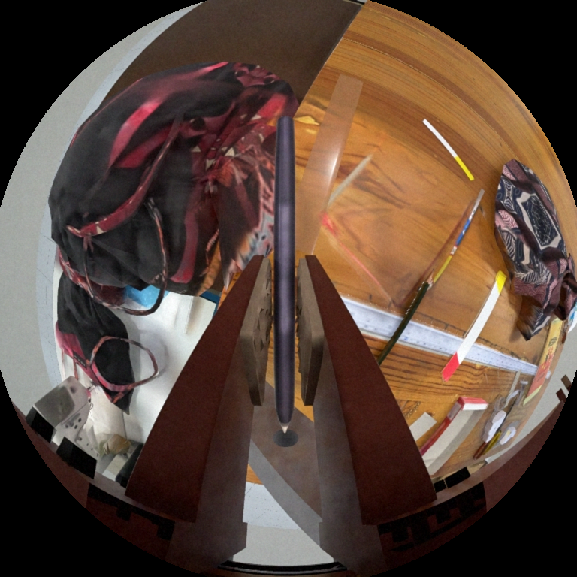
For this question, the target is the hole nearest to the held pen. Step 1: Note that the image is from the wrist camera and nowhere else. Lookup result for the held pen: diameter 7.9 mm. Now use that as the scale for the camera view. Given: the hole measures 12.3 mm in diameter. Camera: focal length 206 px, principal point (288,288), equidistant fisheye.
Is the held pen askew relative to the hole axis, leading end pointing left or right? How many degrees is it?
left, 1 degree
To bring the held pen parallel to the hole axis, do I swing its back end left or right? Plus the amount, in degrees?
left, 1 degree
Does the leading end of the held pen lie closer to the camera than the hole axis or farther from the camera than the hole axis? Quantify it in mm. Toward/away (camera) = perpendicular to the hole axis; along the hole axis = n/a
closer, 2.8 mm
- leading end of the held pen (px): (284,432)
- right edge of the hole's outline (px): (298,437)
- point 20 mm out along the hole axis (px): (284,409)
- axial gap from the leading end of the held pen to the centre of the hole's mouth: 7.7 mm
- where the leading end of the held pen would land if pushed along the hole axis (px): (285,442)
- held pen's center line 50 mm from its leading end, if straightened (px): (282,334)
